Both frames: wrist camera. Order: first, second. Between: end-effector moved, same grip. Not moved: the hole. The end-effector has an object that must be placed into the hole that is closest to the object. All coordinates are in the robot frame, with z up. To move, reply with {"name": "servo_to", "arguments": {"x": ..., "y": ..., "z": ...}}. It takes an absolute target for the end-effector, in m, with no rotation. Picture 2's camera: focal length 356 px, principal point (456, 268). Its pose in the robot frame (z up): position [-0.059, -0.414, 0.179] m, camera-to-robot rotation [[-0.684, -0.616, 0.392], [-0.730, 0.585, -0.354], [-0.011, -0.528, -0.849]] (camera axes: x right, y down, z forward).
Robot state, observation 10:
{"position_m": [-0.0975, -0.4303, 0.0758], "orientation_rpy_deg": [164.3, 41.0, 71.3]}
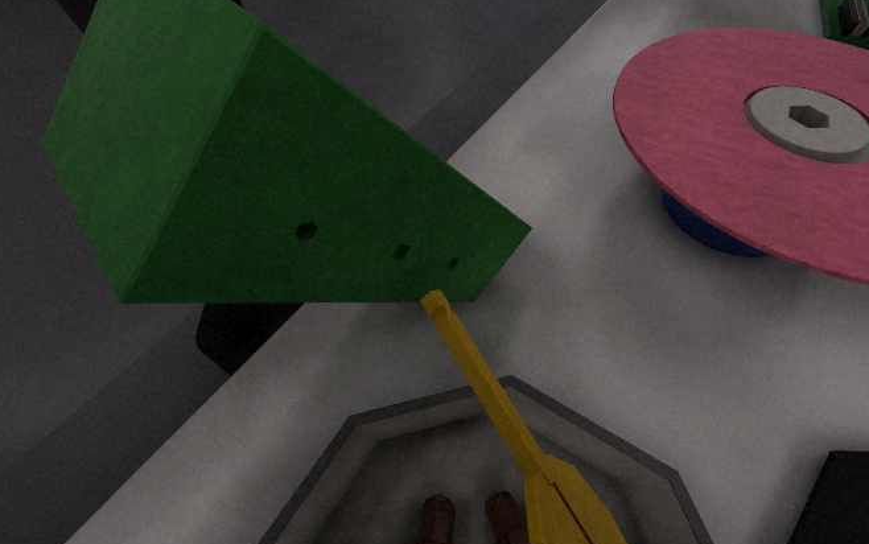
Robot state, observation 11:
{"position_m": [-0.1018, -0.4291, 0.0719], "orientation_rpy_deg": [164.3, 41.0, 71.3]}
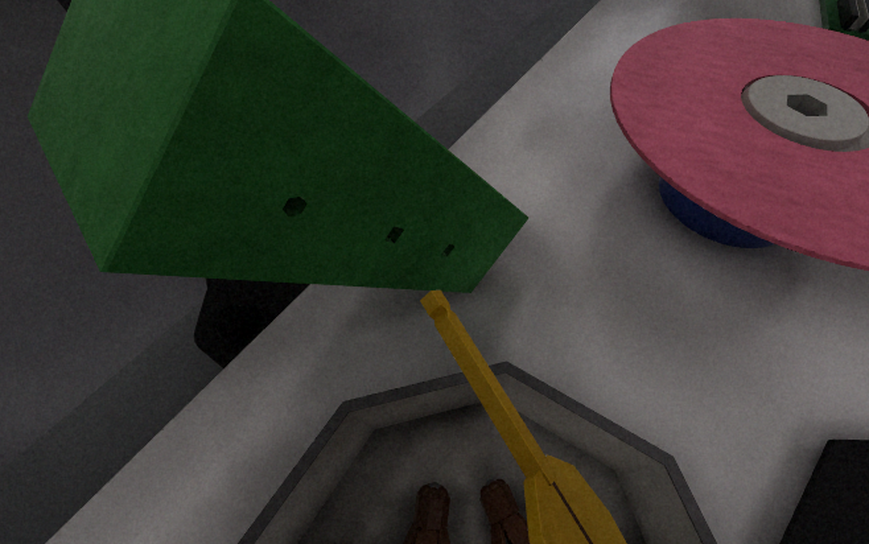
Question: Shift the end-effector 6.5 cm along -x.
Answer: {"name": "servo_to", "arguments": {"x": -0.1668, "y": -0.4291, "z": 0.0719}}

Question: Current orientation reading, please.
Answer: [164.3, 41.0, 71.3]

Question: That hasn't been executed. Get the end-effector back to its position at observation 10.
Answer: {"name": "servo_to", "arguments": {"x": -0.0975, "y": -0.4303, "z": 0.0758}}
